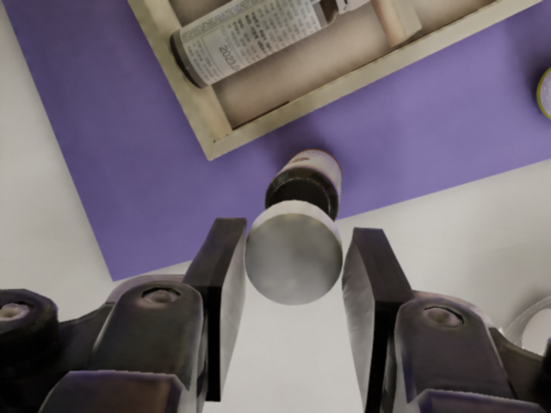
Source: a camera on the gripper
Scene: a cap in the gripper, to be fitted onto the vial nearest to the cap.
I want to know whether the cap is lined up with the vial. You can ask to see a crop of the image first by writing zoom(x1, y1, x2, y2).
zoom(180, 100, 370, 290)
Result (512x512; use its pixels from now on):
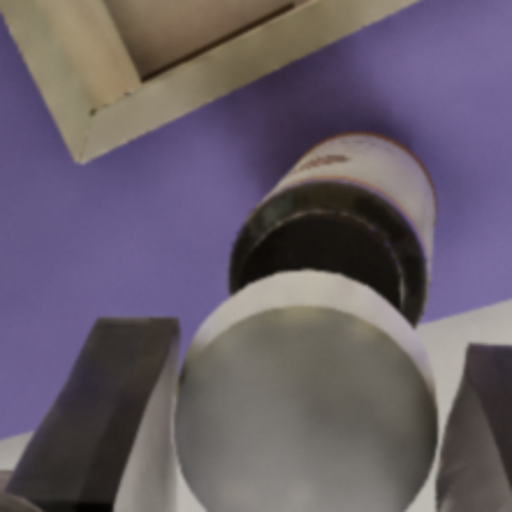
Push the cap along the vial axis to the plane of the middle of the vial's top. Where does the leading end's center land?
(334, 308)
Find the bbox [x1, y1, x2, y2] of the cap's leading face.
[192, 269, 423, 490]
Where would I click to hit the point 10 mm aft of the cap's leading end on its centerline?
(304, 418)
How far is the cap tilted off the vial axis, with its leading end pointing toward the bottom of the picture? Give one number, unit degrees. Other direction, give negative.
-1
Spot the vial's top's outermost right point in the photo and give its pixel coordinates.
(401, 302)
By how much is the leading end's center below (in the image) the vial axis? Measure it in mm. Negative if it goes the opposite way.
+0.9
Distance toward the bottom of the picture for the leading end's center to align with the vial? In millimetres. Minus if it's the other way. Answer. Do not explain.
-0.9
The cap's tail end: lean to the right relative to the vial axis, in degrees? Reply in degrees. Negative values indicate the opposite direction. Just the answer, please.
+5
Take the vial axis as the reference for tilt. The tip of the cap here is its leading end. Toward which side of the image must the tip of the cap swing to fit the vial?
Right
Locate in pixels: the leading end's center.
(307, 382)
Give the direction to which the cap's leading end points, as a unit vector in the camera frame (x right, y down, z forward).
[0.06, -0.23, 0.97]
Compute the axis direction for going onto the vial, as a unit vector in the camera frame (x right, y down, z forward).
[0.14, -0.22, 0.97]
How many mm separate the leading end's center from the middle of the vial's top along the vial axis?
Can't tell exactly from nearly end-on: about 20 to 36 mm. A side view would settle it.
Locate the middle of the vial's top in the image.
(318, 299)
